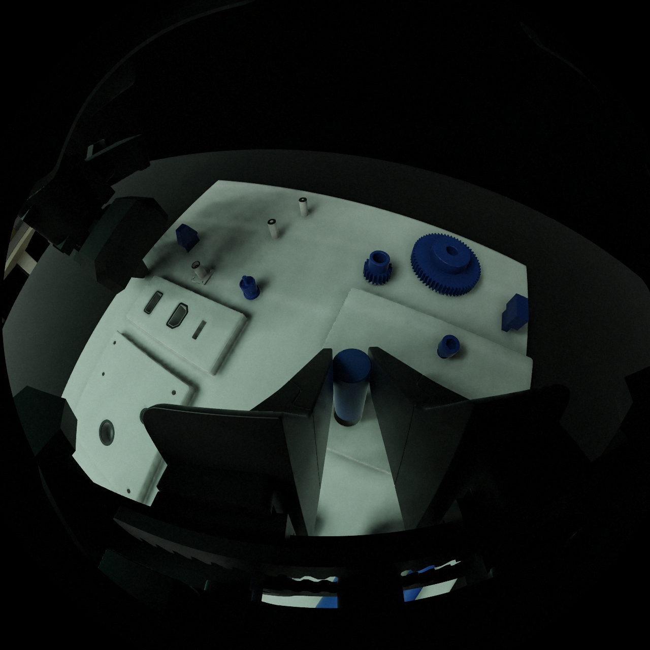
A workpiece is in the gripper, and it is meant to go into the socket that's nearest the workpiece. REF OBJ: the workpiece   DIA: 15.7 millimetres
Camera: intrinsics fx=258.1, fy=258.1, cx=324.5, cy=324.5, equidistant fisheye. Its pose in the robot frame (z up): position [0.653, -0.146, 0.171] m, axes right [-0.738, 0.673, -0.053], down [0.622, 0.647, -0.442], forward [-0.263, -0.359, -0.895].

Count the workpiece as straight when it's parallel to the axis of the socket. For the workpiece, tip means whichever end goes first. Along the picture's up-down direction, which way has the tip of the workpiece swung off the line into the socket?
Downward

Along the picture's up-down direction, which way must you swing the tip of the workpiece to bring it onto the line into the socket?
Upward

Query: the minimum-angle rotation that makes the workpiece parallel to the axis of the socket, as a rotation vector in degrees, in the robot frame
[-9, 8, 0]

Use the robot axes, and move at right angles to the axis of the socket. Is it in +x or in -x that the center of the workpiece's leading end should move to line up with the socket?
+x

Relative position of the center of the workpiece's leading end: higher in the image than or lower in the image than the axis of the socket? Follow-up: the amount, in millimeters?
Higher, 1.5 mm
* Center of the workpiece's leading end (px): (349, 407)
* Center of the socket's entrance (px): (348, 412)
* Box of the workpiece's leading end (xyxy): [335, 395, 363, 421]
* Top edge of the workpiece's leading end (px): (348, 395)
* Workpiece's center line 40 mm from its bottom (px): (351, 375)
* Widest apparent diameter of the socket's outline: 29 px
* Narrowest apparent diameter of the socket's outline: 28 px
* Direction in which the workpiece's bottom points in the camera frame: [0.06, 0.62, 0.78]
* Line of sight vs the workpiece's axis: 20°

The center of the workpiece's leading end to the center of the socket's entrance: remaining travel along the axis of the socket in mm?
Can't tell exactly from nearly end-on: probably 0 to 10 mm. A side view would settle it.
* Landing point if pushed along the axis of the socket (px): (348, 409)
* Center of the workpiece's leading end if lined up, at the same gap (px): (348, 410)
